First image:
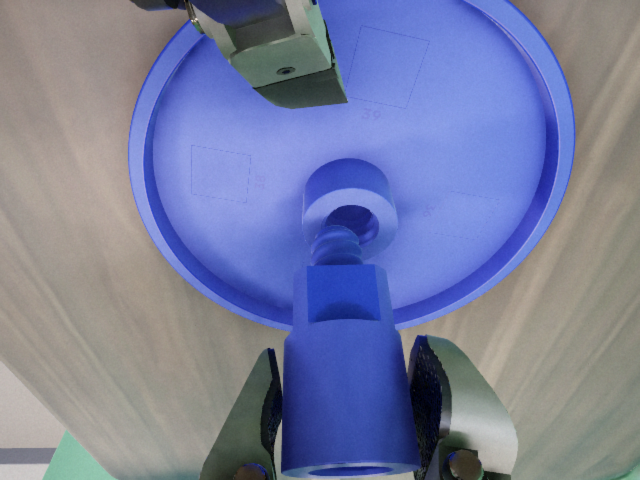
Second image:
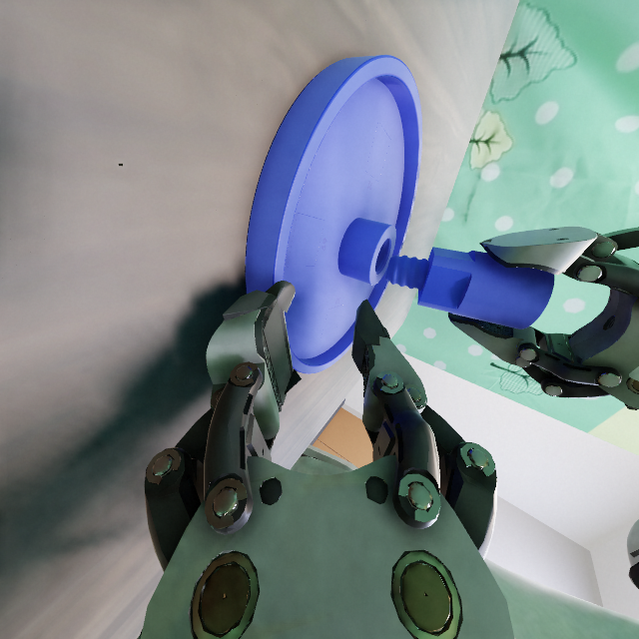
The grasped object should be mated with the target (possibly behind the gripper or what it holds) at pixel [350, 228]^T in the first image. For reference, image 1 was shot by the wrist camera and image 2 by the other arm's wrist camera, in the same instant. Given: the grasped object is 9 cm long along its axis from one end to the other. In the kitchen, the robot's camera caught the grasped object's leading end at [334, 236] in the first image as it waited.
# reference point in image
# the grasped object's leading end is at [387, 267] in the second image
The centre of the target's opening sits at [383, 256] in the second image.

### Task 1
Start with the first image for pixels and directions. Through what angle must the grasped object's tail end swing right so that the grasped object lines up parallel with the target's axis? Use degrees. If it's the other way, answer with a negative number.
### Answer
-0.4
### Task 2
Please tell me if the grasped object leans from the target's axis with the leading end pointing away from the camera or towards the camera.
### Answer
towards
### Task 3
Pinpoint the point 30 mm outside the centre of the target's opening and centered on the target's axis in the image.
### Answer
[354, 275]
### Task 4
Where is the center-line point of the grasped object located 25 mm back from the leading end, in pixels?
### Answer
[338, 286]
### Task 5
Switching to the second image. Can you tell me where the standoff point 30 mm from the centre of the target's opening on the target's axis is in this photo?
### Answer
[425, 268]
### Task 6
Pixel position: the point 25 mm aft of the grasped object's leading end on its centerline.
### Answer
[423, 275]
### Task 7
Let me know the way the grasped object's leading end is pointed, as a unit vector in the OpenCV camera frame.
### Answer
[-0.93, -0.25, 0.25]
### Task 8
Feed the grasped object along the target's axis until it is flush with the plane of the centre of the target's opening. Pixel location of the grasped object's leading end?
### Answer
[381, 265]
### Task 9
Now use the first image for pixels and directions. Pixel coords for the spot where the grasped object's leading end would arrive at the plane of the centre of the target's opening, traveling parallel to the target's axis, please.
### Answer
[334, 228]
